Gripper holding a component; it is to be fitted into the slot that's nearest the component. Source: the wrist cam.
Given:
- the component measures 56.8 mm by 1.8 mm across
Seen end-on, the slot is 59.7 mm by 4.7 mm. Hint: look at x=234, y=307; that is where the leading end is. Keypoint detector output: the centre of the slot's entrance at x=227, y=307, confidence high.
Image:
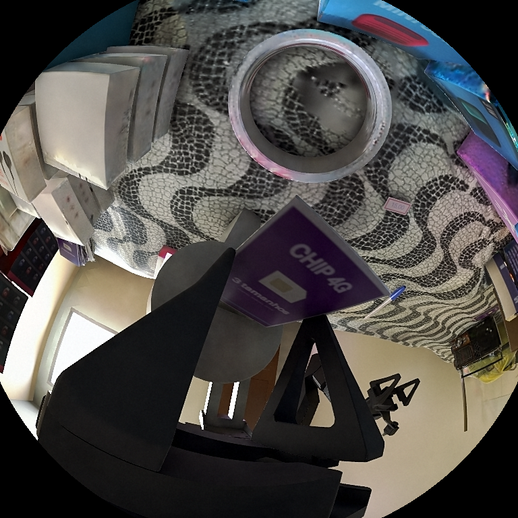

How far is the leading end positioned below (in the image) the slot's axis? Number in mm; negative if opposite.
2
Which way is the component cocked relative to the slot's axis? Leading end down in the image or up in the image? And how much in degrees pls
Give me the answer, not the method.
up, 1 deg
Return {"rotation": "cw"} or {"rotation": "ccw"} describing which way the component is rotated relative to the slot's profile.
{"rotation": "cw"}
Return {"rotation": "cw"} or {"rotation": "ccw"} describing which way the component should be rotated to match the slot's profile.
{"rotation": "ccw"}
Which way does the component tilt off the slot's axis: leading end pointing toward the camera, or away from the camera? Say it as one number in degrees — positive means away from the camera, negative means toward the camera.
4
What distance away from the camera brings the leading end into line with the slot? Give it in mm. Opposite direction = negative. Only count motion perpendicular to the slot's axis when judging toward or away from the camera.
0
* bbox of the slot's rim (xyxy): [188, 287, 261, 323]
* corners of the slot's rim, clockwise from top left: x=190, y=287, x=261, y=318, x=260, y=323, x=188, y=293
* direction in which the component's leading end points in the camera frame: [-0.54, 0.38, 0.75]
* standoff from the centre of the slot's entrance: 8 mm
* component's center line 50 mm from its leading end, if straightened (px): x=285, y=285
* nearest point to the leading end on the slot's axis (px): x=233, y=305
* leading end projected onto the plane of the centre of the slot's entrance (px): x=229, y=310
